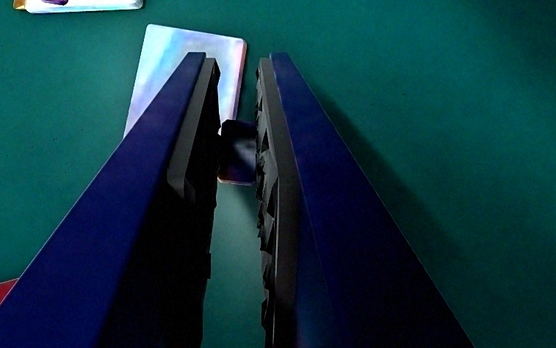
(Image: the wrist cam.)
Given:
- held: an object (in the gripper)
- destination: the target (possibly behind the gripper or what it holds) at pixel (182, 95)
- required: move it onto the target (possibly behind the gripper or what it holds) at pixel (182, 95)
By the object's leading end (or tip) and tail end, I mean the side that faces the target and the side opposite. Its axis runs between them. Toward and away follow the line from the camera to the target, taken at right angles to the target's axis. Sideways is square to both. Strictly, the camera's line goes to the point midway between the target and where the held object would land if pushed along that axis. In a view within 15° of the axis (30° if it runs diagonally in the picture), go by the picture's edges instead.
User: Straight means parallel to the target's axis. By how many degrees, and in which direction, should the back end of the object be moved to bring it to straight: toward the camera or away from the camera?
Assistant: 8.0°, away from the camera
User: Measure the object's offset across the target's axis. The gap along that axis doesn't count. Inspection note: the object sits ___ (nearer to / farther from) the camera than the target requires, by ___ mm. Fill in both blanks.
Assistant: Nearer to, 24.2 mm
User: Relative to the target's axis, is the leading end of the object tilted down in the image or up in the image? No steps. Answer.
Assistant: Down
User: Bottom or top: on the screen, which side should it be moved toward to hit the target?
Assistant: top
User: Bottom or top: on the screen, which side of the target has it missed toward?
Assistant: bottom
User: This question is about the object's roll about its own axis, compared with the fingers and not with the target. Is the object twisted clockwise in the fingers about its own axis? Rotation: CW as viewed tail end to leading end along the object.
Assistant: Yes
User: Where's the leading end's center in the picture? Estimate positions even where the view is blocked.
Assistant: (238, 152)
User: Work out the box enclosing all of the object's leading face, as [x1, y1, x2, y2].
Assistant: [216, 120, 261, 186]
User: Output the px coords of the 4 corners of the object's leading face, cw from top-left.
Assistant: (222, 120), (261, 124), (255, 186), (216, 182)
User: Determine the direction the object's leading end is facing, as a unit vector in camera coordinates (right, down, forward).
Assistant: [-0.01, 0.20, 0.98]
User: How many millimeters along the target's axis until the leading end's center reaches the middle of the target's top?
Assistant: 15.0 mm
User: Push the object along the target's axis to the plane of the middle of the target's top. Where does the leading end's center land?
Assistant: (249, 157)
